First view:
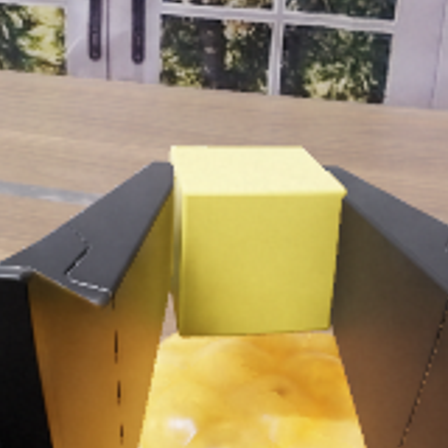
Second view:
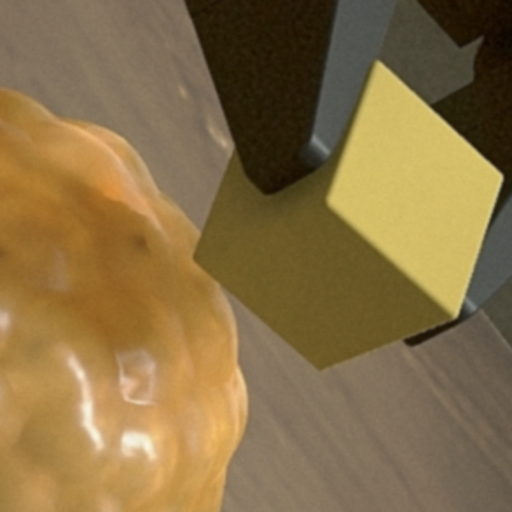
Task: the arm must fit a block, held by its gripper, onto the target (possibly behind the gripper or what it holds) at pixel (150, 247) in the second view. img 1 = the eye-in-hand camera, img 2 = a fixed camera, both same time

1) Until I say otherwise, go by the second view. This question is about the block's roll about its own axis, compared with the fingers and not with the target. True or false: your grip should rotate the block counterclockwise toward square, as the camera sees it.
False
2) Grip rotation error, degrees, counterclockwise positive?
+6.0°
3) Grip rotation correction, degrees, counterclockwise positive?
-6.0°
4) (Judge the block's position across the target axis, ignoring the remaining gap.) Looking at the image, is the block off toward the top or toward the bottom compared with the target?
It's off toward the bottom of the image.
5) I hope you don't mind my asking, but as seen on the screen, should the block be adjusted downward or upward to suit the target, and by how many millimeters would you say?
Upward, 7.9 mm
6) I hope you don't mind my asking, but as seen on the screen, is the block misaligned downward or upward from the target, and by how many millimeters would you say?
Downward, 7.9 mm
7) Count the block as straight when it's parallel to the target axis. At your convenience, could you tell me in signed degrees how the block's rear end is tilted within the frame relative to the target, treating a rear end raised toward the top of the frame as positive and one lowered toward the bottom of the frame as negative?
-3.3°
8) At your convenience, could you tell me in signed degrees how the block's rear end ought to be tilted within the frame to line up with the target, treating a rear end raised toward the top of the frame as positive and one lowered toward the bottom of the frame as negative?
+3.3°
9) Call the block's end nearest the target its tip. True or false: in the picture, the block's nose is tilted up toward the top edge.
True
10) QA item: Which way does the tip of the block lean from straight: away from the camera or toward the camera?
The tip leans 6.8° away from the camera.
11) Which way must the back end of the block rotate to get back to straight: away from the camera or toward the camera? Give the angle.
Away from the camera, 6.8°
